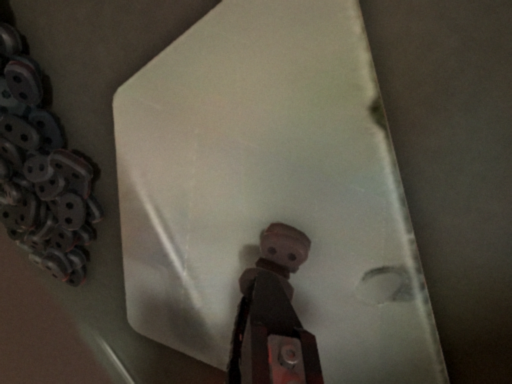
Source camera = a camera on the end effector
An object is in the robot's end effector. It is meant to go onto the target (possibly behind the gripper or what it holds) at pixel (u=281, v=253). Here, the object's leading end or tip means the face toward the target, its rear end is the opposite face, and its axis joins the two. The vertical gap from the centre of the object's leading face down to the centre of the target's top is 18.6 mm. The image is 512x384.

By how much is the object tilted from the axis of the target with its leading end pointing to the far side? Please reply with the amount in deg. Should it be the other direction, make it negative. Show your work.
If it were straight, the object would be seen about 46° from end-on
It's seen about 44° from end-on
Its rear end leans 46 - 44 = 2° to the near side, so its leading end points to the far side
Answer: 2
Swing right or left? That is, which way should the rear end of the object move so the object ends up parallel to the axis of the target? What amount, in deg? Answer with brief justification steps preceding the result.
Leading end at (268, 282)
10 mm back along its center line: (261, 299)
If it were straight, that would be at (259, 299)
The difference has a component of 1.4 px right
At about 2.69 px/mm, that's 1.4 / 2.69 = 0.5 mm
Its rear end leans asin(0.5 / 10) = 3° that way, so its leading end points left
Answer: 3 deg left
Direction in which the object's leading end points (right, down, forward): [0.29, -0.47, 0.83]
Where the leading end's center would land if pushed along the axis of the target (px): (282, 254)
